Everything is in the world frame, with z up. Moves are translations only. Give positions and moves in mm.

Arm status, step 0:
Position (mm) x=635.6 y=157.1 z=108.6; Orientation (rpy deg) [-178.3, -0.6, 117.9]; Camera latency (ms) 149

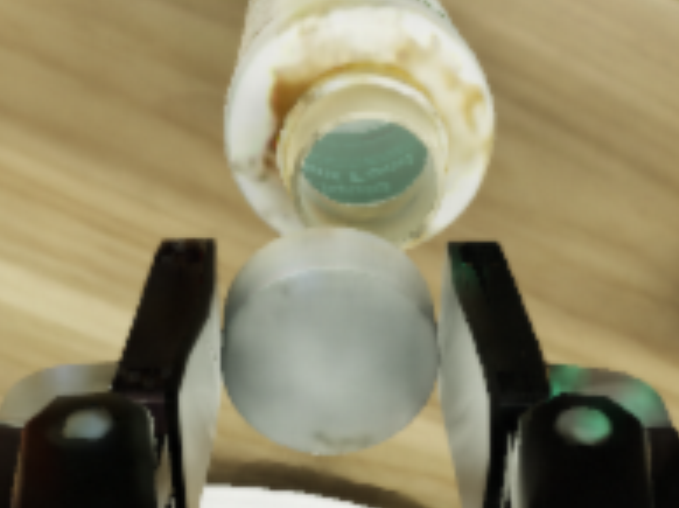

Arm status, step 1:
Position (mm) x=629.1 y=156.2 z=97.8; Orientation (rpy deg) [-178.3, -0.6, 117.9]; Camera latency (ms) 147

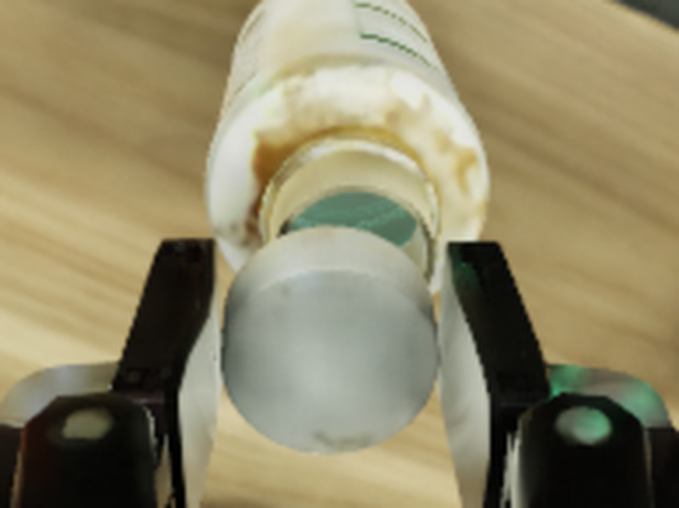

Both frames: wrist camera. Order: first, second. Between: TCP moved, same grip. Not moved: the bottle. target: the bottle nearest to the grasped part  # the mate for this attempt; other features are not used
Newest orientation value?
[-178.3, -0.6, 117.9]
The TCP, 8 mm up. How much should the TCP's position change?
x=0.0 y=0.0 z=8.0
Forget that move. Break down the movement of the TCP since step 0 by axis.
x=-6.5 y=-0.9 z=-10.8
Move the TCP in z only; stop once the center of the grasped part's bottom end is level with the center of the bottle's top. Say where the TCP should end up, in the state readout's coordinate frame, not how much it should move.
x=629.1 y=156.2 z=92.8
